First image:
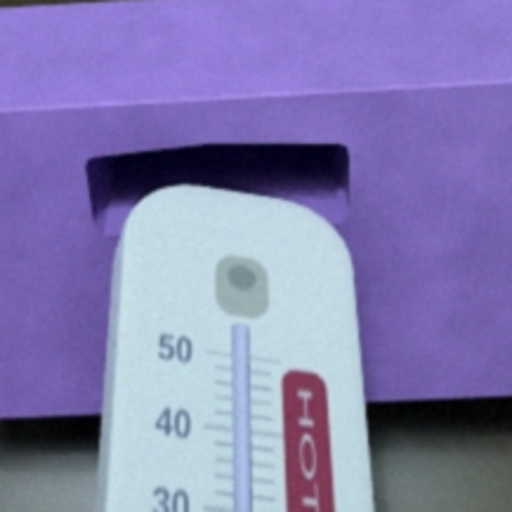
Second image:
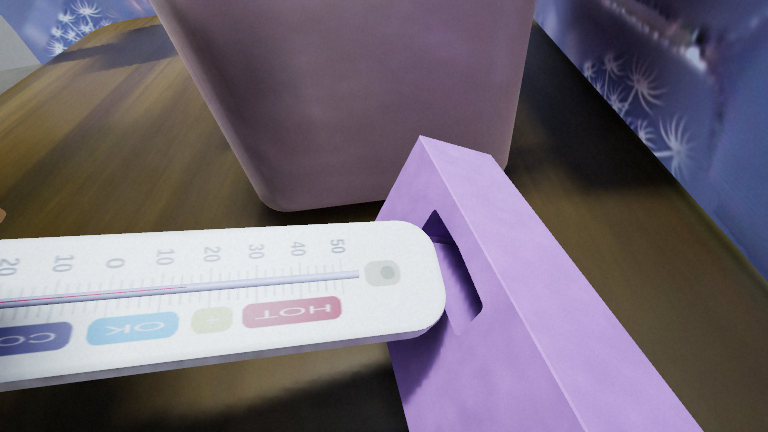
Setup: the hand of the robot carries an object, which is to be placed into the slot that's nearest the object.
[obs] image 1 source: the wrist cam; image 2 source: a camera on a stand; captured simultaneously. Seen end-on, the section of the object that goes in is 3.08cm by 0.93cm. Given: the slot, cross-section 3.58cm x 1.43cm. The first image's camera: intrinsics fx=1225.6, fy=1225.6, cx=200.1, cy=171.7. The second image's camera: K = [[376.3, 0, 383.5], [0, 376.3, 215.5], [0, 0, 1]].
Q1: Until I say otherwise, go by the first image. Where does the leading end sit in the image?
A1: (232, 208)
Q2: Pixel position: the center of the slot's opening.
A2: (218, 187)
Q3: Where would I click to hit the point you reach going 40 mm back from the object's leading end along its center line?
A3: (235, 477)
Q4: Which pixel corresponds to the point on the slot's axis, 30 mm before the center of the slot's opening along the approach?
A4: (218, 328)
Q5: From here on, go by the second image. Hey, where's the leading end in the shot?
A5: (436, 274)
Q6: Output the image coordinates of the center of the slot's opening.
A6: (445, 265)
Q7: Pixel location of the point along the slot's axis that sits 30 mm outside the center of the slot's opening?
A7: (344, 254)
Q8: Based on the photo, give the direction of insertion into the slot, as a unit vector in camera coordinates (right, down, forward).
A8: [0.89, 0.15, 0.43]
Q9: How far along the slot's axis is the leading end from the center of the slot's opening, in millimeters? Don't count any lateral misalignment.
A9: 2.9 mm
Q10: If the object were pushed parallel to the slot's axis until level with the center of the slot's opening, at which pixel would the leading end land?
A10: (445, 274)
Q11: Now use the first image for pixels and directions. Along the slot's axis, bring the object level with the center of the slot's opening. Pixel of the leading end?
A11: (232, 197)
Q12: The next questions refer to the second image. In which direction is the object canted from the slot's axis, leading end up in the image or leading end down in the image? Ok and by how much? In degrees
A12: up, 10°
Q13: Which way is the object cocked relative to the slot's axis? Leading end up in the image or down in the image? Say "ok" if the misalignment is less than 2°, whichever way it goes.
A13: up
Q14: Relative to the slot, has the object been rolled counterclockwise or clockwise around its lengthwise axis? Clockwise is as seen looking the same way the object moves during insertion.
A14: clockwise
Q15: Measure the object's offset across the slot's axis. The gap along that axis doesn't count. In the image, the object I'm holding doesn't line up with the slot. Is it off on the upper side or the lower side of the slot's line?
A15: lower
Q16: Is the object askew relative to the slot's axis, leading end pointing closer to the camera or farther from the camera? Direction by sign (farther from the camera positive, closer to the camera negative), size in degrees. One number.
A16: -12
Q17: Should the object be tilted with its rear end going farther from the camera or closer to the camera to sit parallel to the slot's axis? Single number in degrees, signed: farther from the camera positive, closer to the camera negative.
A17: -12
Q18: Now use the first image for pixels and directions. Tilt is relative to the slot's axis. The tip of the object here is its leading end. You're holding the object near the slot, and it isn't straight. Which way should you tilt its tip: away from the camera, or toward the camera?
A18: away
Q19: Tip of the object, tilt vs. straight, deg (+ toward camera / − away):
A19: 16°
